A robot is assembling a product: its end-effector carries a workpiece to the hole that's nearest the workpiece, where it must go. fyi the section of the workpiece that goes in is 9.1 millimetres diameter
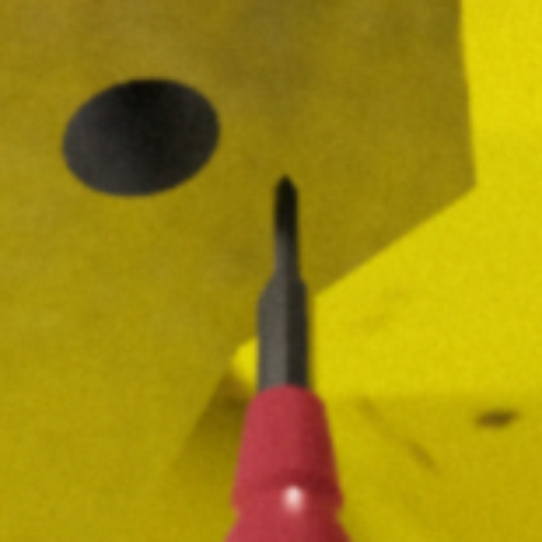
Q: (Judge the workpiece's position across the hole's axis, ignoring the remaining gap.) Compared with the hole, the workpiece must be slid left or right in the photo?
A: Left
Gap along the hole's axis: 2 mm
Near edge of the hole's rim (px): x=124, y=81
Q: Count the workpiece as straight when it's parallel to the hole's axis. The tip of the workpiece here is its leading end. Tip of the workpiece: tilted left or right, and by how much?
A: Right by 11°
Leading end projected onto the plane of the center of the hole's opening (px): x=279, y=152
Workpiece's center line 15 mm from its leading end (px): x=286, y=348
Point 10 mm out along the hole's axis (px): x=166, y=251
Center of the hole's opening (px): x=141, y=139
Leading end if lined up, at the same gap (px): x=146, y=161
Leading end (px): x=285, y=174
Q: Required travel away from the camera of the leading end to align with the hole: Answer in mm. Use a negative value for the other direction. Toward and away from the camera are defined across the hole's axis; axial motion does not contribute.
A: -4
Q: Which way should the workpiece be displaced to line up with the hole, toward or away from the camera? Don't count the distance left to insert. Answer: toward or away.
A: toward
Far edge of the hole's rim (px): x=156, y=194
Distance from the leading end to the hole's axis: 10 mm
